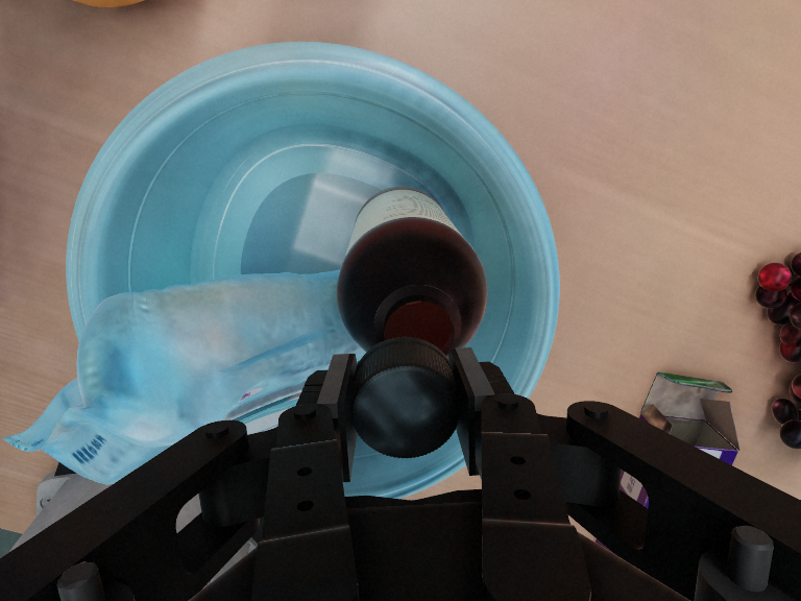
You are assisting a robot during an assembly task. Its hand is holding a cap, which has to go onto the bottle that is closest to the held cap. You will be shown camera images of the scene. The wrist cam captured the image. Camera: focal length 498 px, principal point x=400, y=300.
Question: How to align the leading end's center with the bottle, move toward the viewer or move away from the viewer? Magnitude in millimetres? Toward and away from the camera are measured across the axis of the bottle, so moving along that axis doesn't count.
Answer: Toward, 3.7 mm
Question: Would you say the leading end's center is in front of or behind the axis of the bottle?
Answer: Behind
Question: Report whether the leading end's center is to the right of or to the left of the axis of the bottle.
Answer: Left
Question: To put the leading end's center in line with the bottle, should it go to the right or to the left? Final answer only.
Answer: Right
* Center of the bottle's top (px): x=417, y=327
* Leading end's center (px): x=404, y=382
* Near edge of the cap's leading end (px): x=398, y=336
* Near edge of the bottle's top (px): x=413, y=285
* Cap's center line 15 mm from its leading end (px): x=405, y=409
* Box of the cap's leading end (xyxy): [353, 336, 454, 426]
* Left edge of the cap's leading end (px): x=354, y=388
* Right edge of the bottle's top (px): x=461, y=321
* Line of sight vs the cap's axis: 29°
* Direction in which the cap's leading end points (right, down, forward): [-0.02, -0.34, 0.94]
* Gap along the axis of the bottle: 33.7 mm
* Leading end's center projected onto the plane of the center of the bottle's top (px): x=400, y=338
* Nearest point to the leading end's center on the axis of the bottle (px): x=424, y=369
